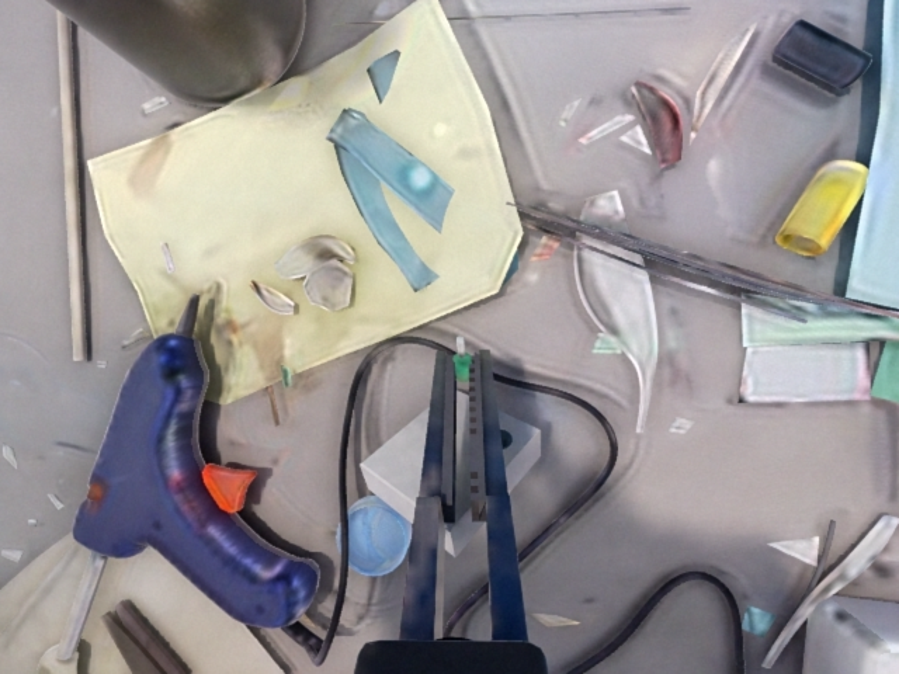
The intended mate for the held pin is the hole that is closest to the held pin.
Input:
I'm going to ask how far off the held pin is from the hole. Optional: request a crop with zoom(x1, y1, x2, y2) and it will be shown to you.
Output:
zoom(390, 280, 560, 450)
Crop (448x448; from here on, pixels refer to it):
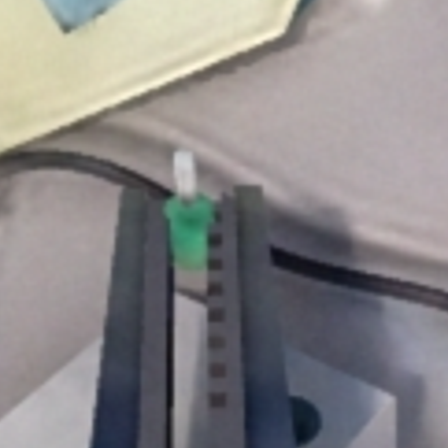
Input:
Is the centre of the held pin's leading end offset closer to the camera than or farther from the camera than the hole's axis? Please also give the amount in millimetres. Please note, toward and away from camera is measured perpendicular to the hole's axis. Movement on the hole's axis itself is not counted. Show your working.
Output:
Leading end at (194, 258), hole at (284, 422)
Gap along the axis ≈ 26.0 mm
Pushed straight in, it lands at (213, 397)
Its miss has a component of 32.0 px farther from the camera
Scale that way ≈ 5.17 px/mm
Offset = 32.0 / 5.17 = 6.2 mm
Final answer: farther, 6.2 mm
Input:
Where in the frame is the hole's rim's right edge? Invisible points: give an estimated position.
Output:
(314, 418)
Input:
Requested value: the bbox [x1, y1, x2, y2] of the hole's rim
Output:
[255, 400, 314, 444]
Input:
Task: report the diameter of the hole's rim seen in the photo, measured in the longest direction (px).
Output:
59 px
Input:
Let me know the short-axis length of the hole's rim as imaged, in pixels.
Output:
44 px
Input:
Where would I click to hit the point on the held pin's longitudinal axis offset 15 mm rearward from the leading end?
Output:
(184, 164)
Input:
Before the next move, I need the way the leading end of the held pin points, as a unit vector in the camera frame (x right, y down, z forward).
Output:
[0.10, 0.84, 0.53]
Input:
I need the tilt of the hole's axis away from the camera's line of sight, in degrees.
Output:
43 degrees
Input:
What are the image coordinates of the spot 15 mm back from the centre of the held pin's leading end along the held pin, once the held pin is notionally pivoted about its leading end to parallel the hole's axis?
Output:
(181, 165)
